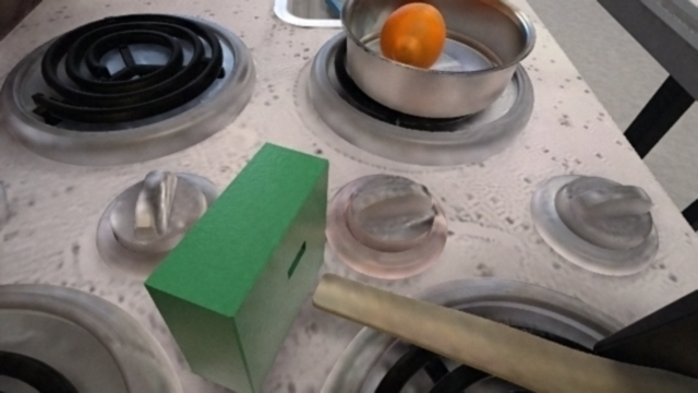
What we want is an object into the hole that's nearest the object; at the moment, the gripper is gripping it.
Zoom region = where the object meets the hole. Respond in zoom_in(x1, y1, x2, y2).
zoom_in(210, 143, 460, 393)
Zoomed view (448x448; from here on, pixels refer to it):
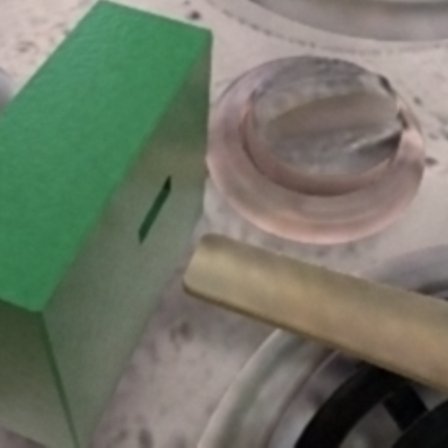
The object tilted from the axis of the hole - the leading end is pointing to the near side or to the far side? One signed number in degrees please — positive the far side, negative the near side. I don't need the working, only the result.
1
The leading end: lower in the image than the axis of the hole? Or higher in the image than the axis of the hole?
lower
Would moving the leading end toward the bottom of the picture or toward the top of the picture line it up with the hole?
up
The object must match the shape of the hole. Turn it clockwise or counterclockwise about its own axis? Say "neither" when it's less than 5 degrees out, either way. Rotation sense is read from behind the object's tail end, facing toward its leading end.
clockwise
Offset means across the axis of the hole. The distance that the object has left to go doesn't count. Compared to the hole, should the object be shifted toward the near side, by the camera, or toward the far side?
Toward the far side, 3.3 mm.
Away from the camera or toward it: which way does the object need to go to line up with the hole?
away
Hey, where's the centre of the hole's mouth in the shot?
(155, 209)
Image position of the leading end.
(193, 260)
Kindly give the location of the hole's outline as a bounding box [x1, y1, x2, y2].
[138, 173, 170, 247]
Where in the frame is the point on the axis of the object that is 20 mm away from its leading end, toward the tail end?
(311, 303)
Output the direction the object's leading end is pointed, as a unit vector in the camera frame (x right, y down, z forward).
[-0.94, -0.29, 0.20]
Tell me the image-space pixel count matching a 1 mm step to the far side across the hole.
1.5
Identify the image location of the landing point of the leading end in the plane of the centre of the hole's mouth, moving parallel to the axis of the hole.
(138, 240)
